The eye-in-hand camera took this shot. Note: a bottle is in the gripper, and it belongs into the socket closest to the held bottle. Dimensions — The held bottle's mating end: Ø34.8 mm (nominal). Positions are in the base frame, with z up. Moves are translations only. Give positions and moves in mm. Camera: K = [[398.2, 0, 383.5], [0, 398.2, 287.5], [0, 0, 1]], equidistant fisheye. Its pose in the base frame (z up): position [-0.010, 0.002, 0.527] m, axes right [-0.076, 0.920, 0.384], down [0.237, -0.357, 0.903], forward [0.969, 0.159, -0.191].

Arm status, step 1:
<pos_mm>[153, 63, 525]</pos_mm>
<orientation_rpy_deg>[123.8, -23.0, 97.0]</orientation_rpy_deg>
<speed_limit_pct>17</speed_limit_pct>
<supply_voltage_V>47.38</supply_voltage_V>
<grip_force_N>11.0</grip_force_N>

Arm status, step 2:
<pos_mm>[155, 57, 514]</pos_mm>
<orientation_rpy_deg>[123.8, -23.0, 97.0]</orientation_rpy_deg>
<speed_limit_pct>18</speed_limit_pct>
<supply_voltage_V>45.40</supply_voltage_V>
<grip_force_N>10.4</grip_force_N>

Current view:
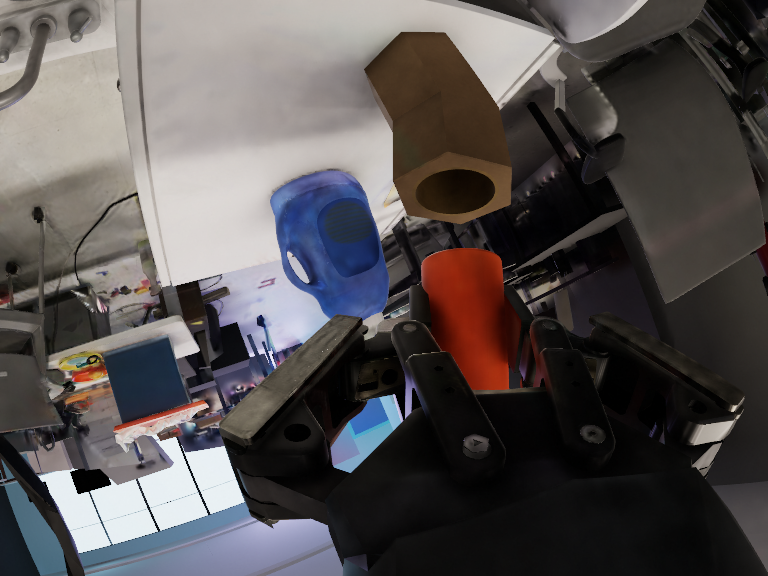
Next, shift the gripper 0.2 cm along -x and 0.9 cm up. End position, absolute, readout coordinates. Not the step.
[153, 57, 523]
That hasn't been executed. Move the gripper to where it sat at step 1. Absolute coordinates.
[153, 63, 525]
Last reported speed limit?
18%
